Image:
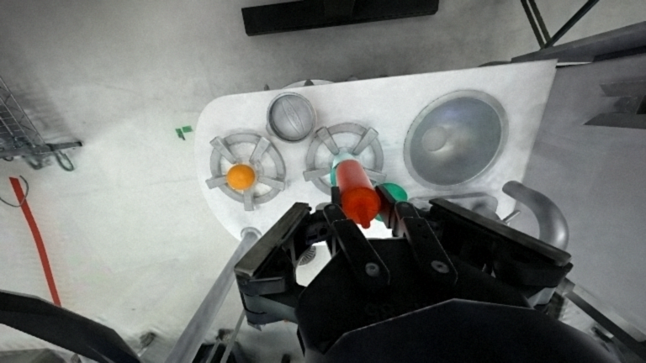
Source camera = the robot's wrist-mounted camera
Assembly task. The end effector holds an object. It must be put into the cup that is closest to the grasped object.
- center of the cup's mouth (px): [348, 177]
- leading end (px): [349, 172]
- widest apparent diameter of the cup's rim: 35 px
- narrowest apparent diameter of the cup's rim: 32 px
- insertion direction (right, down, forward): [0.03, -0.36, 0.93]
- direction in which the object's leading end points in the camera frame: [0.03, -0.37, 0.93]

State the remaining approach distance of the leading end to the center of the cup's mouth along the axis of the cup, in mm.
Hard to tell at this size: probably 0 to 23 mm. A closer look would settle it.
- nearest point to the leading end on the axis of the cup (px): [349, 181]
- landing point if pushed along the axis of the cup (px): [348, 168]

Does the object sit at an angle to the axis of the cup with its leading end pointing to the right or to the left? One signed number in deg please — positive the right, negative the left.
0

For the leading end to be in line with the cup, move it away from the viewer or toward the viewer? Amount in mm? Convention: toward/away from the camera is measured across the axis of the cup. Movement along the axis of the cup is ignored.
away, 12 mm

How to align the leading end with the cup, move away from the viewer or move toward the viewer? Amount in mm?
away, 12 mm

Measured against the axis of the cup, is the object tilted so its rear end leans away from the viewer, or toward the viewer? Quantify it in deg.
away, 1 degree
